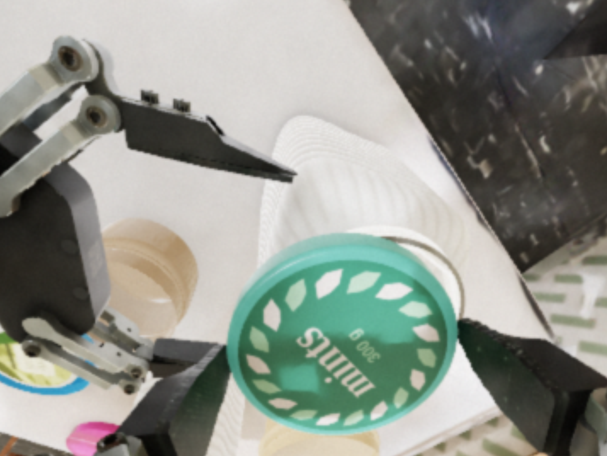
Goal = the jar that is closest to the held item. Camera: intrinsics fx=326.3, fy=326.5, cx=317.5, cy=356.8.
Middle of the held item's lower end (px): [339, 342]
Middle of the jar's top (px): [372, 328]
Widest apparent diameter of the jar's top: 190 px
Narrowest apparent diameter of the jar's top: 146 px
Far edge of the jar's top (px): [385, 386]
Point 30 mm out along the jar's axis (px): [387, 373]
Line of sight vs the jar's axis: 40°
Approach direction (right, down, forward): [-0.08, -0.67, 0.74]
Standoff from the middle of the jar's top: 16.5 mm
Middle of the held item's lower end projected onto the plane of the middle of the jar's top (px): [334, 319]
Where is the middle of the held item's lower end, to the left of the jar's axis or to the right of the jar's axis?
Left
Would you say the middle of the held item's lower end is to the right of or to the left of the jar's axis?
Left
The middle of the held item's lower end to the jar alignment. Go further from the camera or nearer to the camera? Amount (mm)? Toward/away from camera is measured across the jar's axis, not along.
11.0 mm further
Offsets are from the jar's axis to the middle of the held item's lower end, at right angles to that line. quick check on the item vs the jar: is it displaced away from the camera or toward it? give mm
toward the camera, 11.0 mm
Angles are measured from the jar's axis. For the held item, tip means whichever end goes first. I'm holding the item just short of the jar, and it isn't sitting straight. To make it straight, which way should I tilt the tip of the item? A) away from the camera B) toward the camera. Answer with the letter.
B
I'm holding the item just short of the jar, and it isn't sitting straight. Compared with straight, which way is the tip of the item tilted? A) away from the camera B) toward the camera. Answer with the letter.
A
